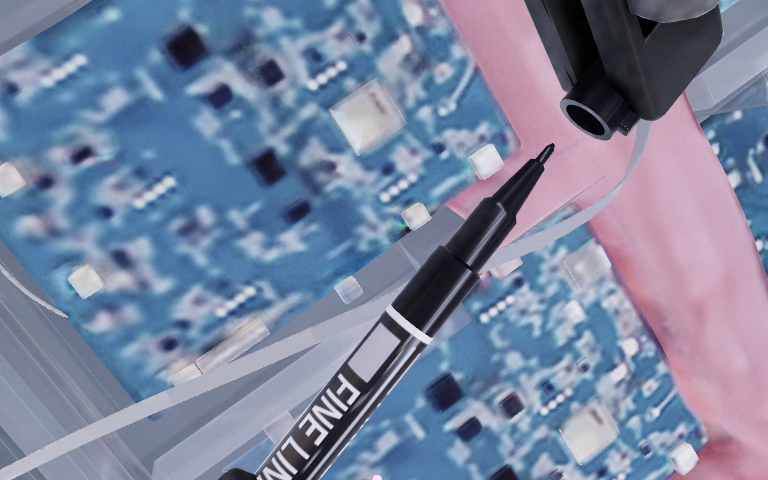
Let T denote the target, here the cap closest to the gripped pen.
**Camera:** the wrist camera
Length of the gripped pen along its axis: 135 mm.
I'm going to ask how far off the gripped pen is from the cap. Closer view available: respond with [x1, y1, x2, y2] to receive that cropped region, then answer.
[460, 80, 690, 310]
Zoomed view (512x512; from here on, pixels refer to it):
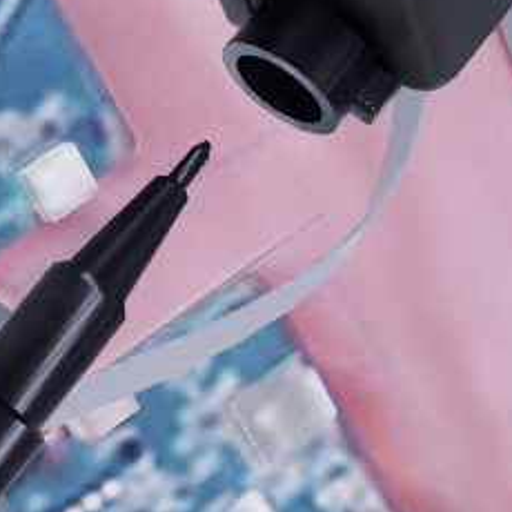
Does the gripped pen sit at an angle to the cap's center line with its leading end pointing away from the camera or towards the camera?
Towards
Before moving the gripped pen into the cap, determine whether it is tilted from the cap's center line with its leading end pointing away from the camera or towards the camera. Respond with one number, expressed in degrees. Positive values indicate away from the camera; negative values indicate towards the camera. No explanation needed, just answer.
-8
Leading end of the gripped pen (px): (208, 142)
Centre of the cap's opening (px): (279, 88)
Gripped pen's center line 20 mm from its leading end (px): (49, 340)
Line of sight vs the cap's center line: 68°
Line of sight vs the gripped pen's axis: 79°
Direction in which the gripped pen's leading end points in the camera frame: [0.62, -0.78, -0.04]
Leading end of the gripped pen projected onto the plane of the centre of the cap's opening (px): (262, 76)
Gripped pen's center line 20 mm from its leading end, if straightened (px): (50, 335)
